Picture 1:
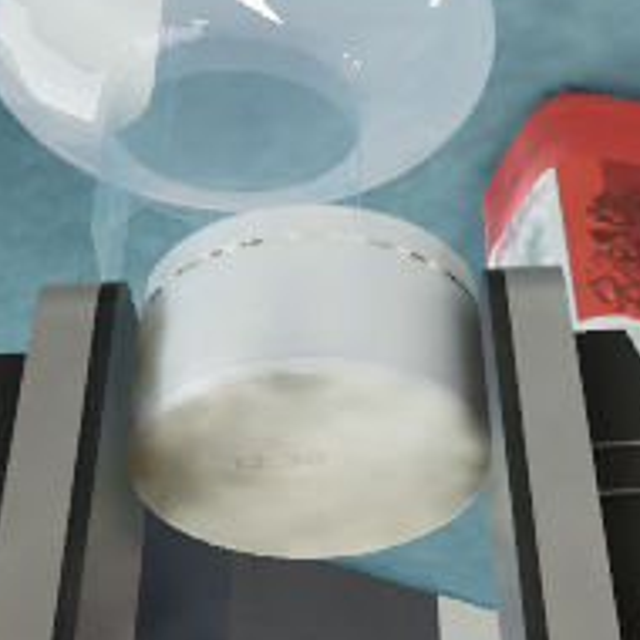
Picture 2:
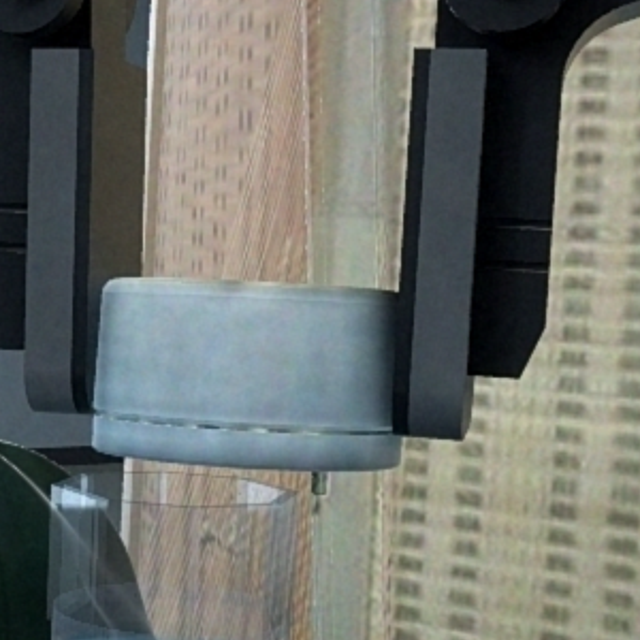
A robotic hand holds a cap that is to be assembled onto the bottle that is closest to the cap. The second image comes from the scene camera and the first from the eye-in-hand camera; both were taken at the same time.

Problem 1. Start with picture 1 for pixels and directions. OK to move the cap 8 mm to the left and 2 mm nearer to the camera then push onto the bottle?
No. Tilt the cap's rear end 3° further from the camera, pivoting on its leading end. Then make that move, and push it straight on.
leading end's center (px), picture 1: (313, 310)
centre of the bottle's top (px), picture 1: (230, 259)
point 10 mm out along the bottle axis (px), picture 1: (225, 351)
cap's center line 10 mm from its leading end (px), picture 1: (312, 401)
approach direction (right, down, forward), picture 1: [-0.06, -0.75, 0.66]
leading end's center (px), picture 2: (245, 456)
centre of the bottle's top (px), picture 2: (176, 488)
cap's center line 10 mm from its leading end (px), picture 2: (249, 359)
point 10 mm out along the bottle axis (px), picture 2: (180, 394)
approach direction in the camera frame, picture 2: [-0.04, 1.00, 0.05]
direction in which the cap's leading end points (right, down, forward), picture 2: [-0.05, 1.00, 0.00]
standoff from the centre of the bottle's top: 4 mm
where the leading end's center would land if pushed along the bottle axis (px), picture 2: (243, 497)
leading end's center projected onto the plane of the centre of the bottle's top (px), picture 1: (313, 273)
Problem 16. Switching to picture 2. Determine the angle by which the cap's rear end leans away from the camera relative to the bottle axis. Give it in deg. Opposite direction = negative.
+3
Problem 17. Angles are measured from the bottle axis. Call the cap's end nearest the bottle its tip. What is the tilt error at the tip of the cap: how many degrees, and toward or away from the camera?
3° toward the camera
